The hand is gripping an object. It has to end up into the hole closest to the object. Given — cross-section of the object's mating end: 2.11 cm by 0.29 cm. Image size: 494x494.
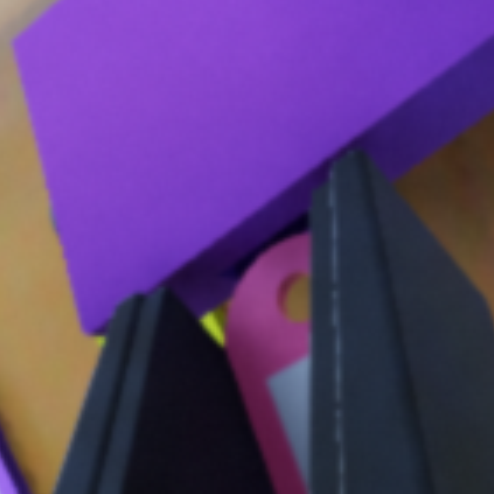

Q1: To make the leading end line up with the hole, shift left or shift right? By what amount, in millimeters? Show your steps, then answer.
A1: Leading end at [282, 246], hole at [296, 228]
Gap along the axis ≈ 1.6 mm
Pushed straight in, it lands at [277, 233]
Its miss has a component of 19.6 px left
Scale that way ≈ 8.63 px/mm
Offset = 19.6 / 8.63 = 2.3 mm
Final answer: 2.3 mm right
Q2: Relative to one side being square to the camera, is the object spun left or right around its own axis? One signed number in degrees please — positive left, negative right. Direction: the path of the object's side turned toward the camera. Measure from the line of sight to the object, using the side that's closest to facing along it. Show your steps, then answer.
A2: Across its leading end, its midline runs from [242, 268] to [321, 223]
Square to the camera, that would run from [239, 265] to [323, 226]
So it's rolled about 14° left
Final answer: +14
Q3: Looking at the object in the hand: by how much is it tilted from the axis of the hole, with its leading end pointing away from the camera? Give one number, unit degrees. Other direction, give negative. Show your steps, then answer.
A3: Leading end at [282, 246]
10 mm back along its center line: [316, 329]
If it were straight, that would be at [314, 329]
The difference has a component of 0.7 px away from the camera
At about 2.84 px/mm, that's 0.7 / 2.84 = 0.2 mm
Its back end leans asin(0.2 / 10) = 1° that way, so its leading end points towards the camera
Final answer: -1
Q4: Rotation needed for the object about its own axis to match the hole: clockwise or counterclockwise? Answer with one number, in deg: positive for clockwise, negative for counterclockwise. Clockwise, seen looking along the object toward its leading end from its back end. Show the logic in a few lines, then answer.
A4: Across its leading end, its midline runs from [242, 268] to [321, 223]
Matched to the hole, that would run from [249, 270] to [315, 221]
So it's rolled about 16° clockwise
Final answer: -16
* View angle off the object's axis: 70°
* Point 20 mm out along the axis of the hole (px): [364, 400]
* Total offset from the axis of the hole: 2.5 mm
